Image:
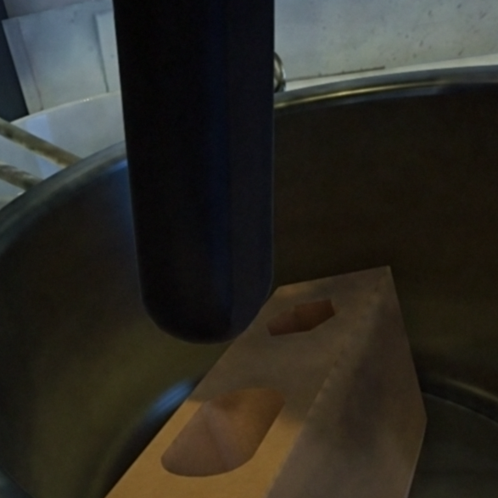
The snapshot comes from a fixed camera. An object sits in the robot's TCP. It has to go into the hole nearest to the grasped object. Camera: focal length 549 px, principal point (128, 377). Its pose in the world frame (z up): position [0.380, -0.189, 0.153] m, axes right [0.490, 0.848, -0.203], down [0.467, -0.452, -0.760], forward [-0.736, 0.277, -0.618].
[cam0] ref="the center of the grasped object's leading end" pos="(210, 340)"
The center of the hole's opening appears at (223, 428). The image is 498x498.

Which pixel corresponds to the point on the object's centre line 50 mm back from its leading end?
(192, 71)

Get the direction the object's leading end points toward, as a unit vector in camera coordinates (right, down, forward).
[0.12, 0.90, 0.41]

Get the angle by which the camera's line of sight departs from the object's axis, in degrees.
69°

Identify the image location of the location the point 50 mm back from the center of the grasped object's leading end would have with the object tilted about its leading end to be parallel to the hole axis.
(114, 95)

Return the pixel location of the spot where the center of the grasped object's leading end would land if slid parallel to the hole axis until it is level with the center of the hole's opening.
(235, 403)

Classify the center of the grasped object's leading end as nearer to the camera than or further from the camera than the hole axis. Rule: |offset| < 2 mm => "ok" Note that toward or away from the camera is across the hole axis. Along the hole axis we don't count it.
further

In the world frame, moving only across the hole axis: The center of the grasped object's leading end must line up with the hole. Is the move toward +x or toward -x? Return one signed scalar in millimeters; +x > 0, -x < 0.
+6

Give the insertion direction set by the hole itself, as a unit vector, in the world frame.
[0.32, 0.05, -0.94]

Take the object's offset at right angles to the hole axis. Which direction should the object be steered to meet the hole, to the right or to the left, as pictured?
It should be steered to the left.

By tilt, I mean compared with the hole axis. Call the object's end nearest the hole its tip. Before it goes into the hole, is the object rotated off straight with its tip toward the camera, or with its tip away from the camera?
It's rotated with its tip away from the camera.

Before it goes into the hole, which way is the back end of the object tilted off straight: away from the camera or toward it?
The back end is tilted 2° toward the camera.

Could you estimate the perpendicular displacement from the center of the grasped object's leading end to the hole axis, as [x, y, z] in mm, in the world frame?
[5.8, -7.7, 1.6]

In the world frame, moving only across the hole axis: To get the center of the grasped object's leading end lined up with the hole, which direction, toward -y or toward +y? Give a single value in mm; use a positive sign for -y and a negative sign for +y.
+8

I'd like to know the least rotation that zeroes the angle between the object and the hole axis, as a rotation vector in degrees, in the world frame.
[13, -8, 4]
